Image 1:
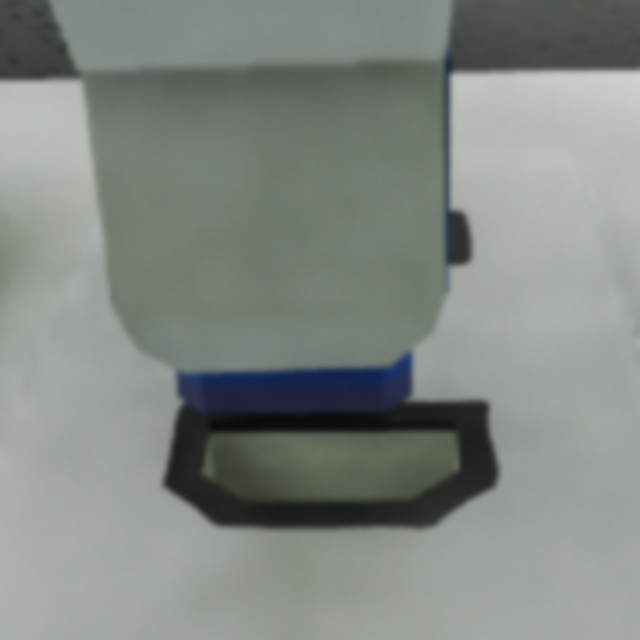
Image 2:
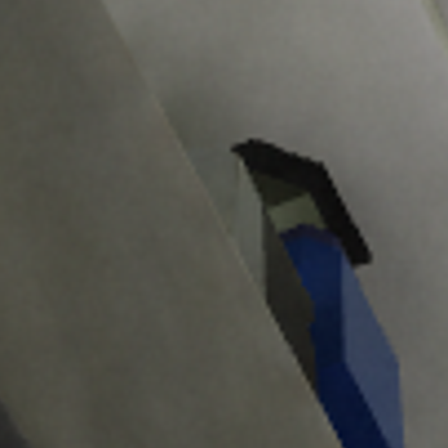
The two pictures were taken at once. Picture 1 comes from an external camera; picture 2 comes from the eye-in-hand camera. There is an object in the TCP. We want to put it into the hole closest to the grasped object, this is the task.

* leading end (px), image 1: x=296, y=383
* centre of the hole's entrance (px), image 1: x=329, y=459
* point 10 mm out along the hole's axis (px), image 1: x=324, y=336
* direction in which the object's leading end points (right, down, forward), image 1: [0.02, 0.90, 0.44]
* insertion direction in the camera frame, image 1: [0.03, 0.90, 0.44]
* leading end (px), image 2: x=256, y=284
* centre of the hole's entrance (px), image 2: x=217, y=239
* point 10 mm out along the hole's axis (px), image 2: x=213, y=300
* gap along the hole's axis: 4.4 mm
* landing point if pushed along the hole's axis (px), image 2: x=257, y=258
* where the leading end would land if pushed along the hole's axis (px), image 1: x=299, y=434
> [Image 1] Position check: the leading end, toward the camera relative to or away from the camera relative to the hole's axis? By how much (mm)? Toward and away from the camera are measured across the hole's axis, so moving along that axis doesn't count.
away, 3.4 mm
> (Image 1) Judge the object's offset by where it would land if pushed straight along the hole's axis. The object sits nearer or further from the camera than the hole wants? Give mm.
Further, 3.4 mm.
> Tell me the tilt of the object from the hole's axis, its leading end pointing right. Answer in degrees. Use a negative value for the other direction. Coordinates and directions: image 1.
-0.5
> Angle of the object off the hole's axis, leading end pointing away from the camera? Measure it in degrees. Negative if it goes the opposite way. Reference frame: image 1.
-0.2
